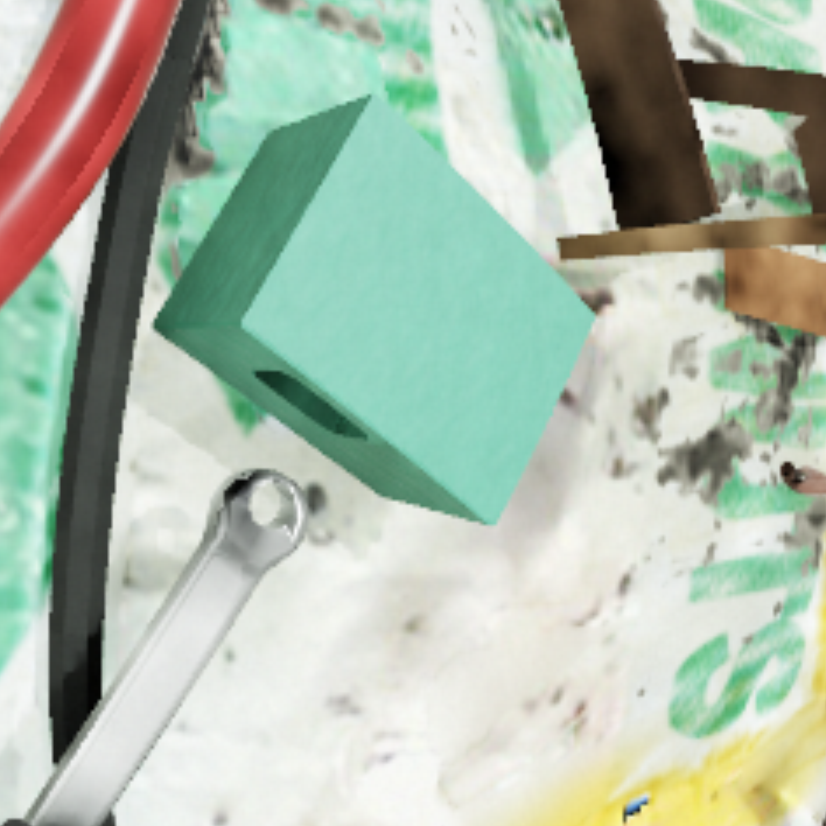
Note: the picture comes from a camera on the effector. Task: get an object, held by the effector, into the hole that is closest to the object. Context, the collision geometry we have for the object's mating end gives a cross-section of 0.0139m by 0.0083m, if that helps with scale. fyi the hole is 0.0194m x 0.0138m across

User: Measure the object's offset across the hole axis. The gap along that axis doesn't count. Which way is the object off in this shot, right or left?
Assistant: It's off to the right.
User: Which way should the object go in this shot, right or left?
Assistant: It should go left.
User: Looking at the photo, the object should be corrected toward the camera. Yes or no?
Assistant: No
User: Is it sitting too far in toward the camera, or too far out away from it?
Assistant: Too far in toward the camera
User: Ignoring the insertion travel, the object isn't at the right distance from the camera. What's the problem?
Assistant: It's too close to the camera.
